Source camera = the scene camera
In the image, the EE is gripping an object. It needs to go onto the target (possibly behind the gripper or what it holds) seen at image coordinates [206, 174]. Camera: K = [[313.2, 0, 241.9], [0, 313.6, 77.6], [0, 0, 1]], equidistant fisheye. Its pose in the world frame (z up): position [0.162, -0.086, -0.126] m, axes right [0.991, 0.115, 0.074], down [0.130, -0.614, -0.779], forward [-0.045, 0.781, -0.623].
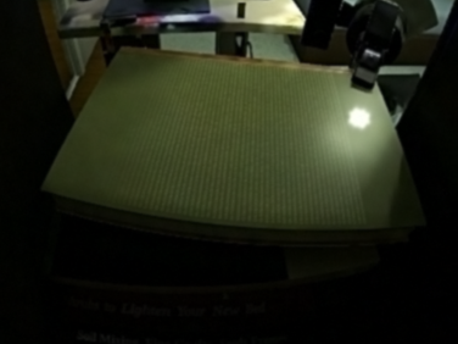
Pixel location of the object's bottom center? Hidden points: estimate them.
x=239, y=144
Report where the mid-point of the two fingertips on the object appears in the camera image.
x=355, y=96
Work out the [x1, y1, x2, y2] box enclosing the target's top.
[40, 95, 381, 273]
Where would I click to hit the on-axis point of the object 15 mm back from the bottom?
x=241, y=131
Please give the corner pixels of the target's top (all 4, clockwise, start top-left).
x=88, y=97, x=319, y=95, x=381, y=261, x=40, y=273
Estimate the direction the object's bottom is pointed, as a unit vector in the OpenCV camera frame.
[-0.08, 0.78, 0.62]
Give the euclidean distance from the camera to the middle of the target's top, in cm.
24.7 cm
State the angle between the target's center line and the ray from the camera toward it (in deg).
34 deg
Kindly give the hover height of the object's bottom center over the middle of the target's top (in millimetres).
16.1 mm
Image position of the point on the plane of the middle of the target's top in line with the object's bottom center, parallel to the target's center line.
x=238, y=156
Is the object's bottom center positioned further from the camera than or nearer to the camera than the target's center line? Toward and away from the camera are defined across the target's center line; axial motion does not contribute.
further
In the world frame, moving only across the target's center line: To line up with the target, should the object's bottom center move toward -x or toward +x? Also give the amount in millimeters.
-x, 22.1 mm
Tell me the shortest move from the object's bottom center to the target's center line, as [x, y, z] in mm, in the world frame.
[-22.1, -21.8, 0.0]
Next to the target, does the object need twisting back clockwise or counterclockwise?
counterclockwise
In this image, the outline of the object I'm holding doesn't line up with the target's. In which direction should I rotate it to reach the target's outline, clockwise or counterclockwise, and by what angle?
Counterclockwise, 9°.
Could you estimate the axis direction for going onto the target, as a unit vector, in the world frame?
[0.00, 0.00, -1.00]
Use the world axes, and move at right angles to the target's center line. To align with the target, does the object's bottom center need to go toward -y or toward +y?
-y
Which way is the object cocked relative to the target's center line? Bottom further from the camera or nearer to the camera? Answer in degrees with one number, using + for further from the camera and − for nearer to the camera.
0
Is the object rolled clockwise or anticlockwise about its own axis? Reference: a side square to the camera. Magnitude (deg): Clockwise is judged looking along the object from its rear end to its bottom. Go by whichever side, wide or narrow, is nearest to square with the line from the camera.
anticlockwise, 2 deg
